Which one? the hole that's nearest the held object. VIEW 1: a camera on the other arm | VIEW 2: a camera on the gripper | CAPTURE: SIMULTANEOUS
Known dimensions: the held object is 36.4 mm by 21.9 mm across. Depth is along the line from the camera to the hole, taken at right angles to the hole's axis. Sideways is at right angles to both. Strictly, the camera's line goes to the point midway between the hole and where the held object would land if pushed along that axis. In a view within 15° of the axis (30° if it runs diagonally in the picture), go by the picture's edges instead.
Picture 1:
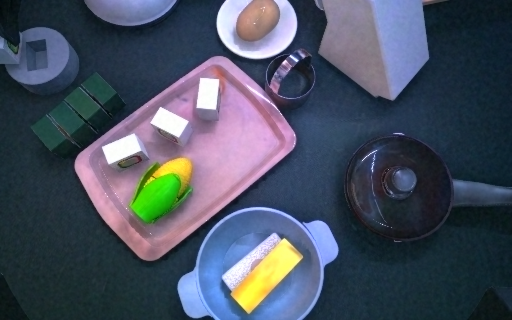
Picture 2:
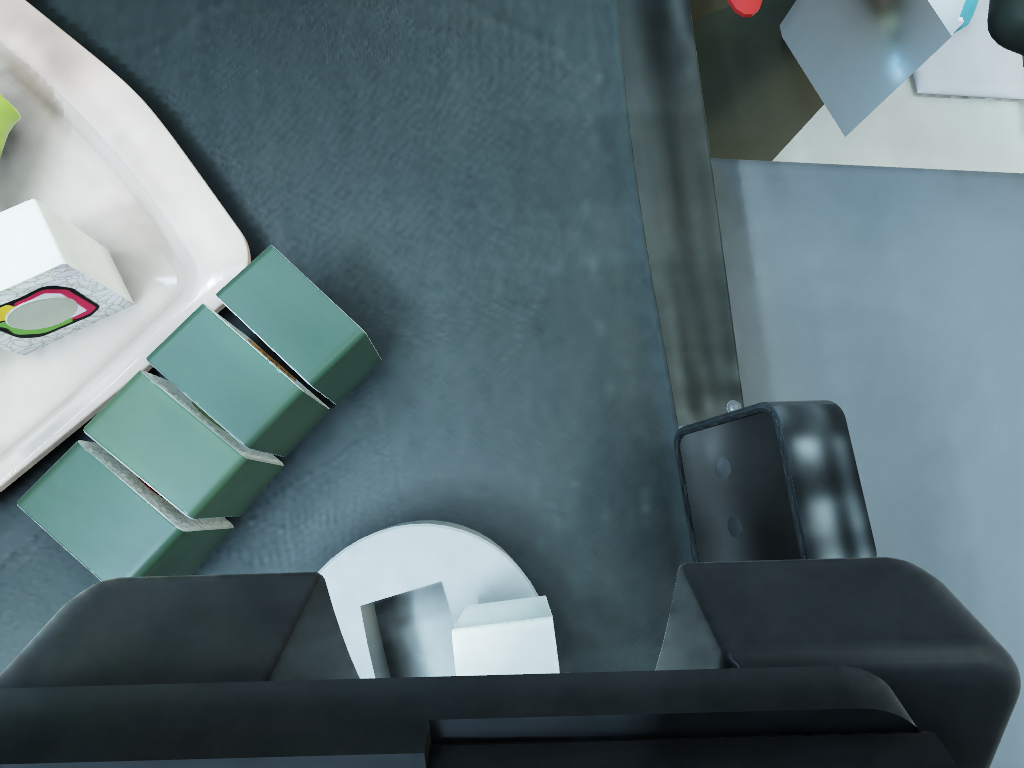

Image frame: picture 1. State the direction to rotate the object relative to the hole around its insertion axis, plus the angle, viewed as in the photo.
counterclockwise, 9°
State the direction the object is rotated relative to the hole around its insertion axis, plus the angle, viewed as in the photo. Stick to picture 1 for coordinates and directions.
clockwise, 9°
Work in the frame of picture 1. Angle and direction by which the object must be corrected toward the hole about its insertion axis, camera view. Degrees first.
9° counterclockwise
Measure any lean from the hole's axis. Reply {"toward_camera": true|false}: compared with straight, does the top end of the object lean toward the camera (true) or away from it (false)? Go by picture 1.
{"toward_camera": true}
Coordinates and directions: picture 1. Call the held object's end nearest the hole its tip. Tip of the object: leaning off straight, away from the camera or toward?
Away
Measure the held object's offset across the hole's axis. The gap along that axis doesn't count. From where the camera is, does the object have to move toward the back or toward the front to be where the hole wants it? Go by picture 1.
front
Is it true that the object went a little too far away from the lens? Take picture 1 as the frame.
Yes
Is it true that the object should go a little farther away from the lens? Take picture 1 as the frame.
No
